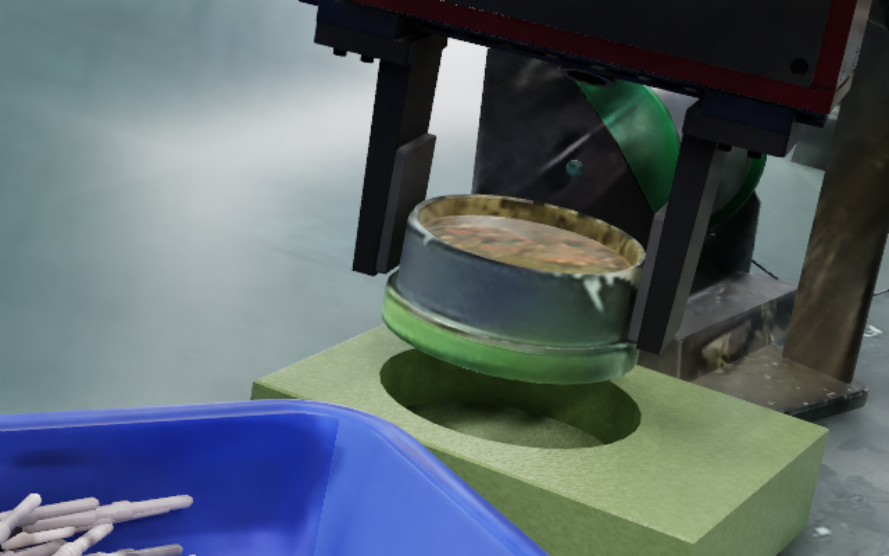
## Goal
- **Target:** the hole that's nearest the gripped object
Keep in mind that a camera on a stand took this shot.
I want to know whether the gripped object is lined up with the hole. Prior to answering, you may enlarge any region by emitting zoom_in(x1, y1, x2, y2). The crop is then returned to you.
zoom_in(320, 126, 750, 556)
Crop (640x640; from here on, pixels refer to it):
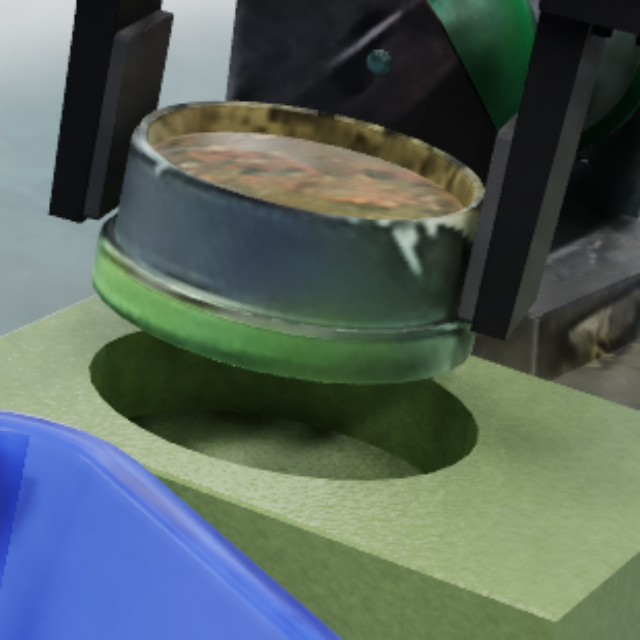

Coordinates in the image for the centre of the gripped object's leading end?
(281, 312)

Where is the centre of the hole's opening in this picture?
(284, 397)

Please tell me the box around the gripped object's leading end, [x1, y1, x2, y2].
[89, 242, 471, 389]

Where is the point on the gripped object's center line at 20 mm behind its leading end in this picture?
(300, 213)

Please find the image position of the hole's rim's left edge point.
(90, 362)

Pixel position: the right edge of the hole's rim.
(479, 433)

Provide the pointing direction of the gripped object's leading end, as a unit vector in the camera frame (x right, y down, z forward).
[-0.17, 0.93, 0.31]

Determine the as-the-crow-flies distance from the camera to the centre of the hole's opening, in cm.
56.8 cm

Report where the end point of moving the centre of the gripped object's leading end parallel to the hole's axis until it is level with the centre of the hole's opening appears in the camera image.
(269, 379)

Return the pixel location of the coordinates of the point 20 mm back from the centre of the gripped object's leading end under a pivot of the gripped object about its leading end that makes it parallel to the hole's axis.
(299, 213)

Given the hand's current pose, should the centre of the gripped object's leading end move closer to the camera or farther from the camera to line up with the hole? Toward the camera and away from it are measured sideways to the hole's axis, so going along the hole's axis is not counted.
closer

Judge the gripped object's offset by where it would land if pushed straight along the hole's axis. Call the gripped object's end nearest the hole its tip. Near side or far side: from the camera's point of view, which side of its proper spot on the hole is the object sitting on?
Far side

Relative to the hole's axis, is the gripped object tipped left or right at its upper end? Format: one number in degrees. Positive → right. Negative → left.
1
